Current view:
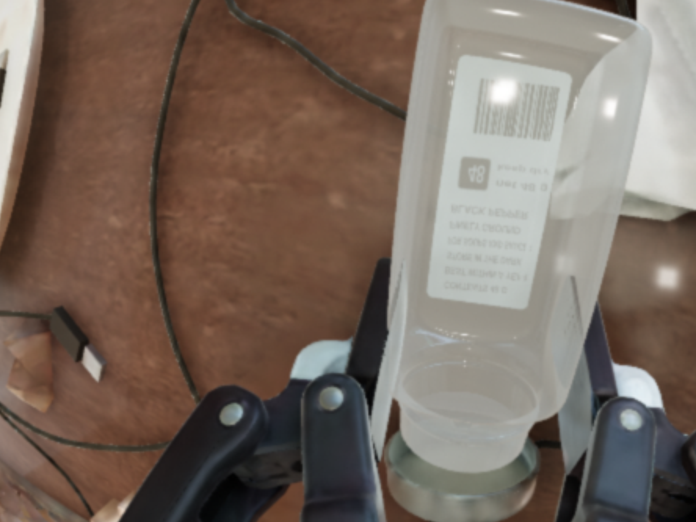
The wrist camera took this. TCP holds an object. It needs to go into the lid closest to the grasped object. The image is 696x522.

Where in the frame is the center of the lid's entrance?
(463, 451)

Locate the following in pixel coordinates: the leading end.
(463, 428)

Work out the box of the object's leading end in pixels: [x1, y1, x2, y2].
[400, 392, 525, 472]

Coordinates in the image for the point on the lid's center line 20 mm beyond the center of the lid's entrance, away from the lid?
(466, 387)

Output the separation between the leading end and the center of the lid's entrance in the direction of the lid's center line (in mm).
6.0 mm

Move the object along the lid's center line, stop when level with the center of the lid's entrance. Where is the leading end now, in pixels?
(462, 446)

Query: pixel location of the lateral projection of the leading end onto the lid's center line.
(464, 433)

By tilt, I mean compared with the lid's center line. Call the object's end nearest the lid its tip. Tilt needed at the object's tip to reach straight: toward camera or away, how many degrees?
Toward, 11°

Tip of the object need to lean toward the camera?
Yes

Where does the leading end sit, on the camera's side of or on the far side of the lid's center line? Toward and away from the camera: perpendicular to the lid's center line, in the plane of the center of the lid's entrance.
far side

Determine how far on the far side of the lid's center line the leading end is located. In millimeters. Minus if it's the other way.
2.6

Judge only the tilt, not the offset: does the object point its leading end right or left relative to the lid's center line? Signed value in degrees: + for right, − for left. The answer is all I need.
-5

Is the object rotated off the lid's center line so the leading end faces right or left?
left
